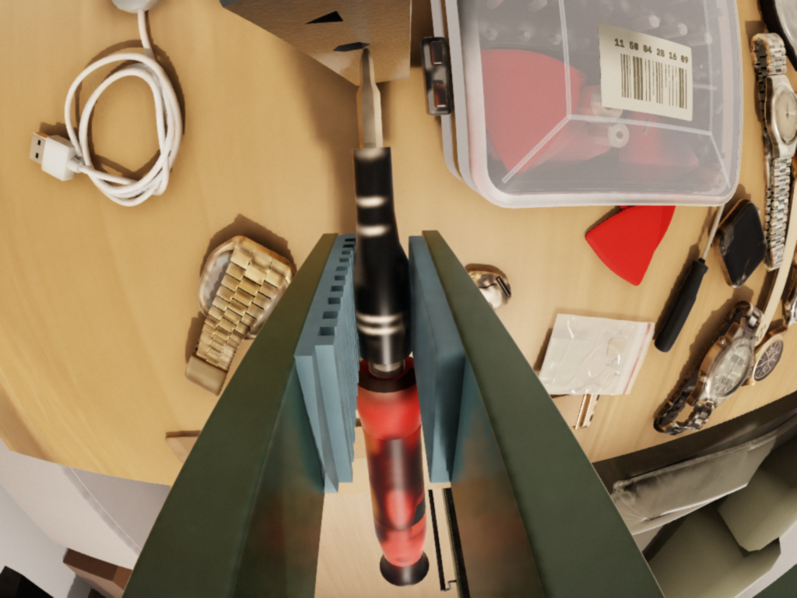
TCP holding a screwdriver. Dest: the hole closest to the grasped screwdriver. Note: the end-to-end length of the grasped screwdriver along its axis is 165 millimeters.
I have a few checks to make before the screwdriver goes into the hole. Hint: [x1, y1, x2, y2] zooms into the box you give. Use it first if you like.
[280, 10, 460, 190]
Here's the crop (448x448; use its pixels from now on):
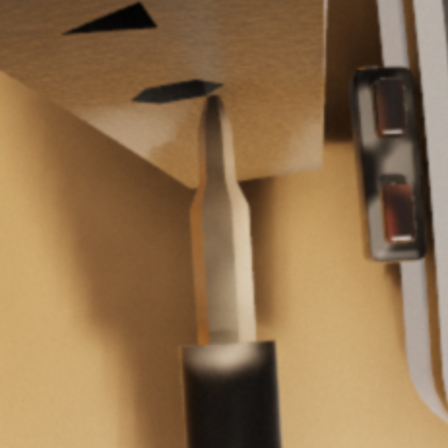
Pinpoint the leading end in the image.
[212, 96]
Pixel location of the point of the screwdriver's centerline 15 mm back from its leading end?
[224, 295]
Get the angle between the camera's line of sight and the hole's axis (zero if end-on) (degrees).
78
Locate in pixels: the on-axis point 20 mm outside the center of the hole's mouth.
[219, 364]
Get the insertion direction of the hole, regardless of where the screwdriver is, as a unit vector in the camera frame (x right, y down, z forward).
[-0.14, -0.89, -0.44]
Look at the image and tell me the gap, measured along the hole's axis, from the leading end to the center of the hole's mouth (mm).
0.3
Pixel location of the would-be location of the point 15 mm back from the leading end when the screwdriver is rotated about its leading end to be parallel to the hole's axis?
[243, 293]
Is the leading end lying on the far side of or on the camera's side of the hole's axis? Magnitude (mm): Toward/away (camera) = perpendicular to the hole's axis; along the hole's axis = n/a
2.2 mm to the far side
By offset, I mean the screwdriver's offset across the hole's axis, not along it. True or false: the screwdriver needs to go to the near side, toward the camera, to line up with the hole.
True
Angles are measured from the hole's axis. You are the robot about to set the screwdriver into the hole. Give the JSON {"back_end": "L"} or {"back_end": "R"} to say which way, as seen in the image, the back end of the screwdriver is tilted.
{"back_end": "L"}
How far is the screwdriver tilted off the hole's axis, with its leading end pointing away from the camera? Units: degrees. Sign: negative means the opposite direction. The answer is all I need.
+1
